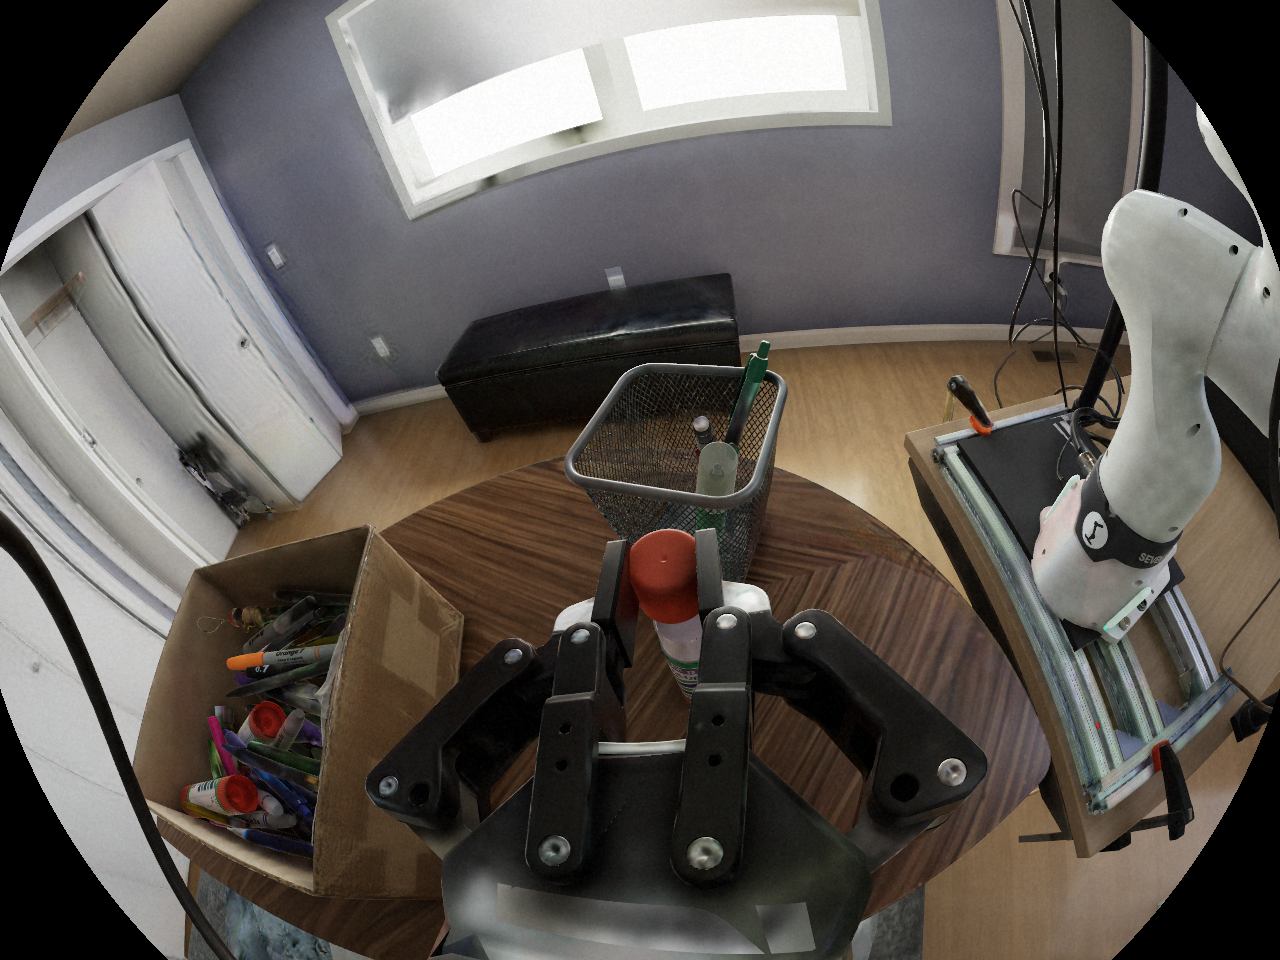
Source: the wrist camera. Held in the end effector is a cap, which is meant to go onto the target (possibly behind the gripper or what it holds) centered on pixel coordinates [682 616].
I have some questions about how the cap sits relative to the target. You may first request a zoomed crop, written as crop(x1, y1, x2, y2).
crop(590, 520, 750, 680)
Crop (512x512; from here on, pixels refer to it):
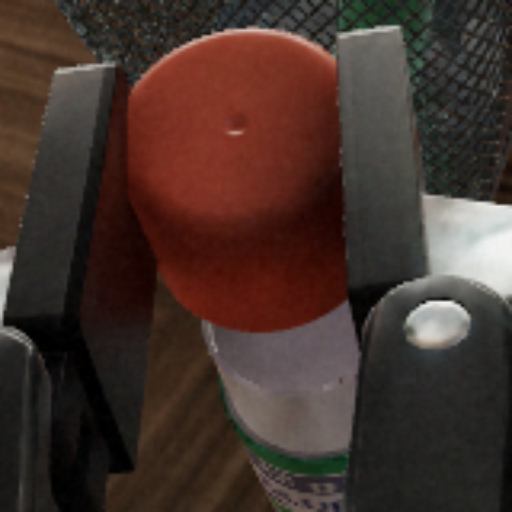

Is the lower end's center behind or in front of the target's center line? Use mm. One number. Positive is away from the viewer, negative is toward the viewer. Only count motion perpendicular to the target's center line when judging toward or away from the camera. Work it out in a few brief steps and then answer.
Lower end at (268, 228), target at (296, 308)
Gap along the axis ≈ 15.3 mm
Pushed straight on, it lands at (288, 288)
Its miss has a component of 20.9 px away from the viewer
Scale that way ≈ 7.31 px/mm
Offset = 20.9 / 7.31 = 2.9 mm
Final answer: 2.9

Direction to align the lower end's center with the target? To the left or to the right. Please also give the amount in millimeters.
Right, 0.2 mm
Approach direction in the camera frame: [0.22, 0.67, 0.71]
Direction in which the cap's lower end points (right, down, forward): [0.21, 0.68, 0.70]
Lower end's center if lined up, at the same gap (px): (277, 249)
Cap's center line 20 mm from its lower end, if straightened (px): (237, 134)
